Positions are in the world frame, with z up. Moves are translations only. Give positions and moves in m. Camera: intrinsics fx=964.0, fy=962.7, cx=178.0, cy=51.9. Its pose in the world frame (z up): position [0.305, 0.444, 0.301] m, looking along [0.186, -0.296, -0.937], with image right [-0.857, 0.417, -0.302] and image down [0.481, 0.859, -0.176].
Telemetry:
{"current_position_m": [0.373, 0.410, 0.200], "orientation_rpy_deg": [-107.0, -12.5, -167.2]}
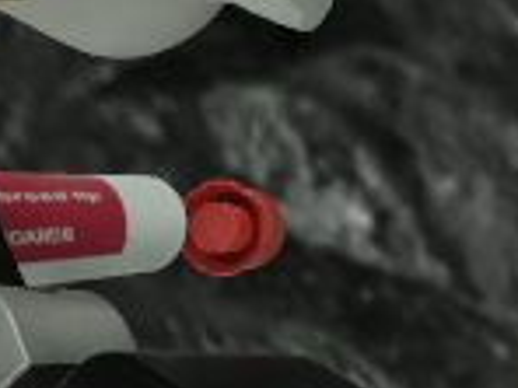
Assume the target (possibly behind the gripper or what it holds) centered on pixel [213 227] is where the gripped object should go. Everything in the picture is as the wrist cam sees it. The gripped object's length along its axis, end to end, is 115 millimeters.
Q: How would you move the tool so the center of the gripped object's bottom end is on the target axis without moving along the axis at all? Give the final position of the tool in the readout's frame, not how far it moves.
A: [0.366, 0.414, 0.200]

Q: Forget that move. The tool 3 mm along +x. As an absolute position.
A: [0.376, 0.410, 0.200]
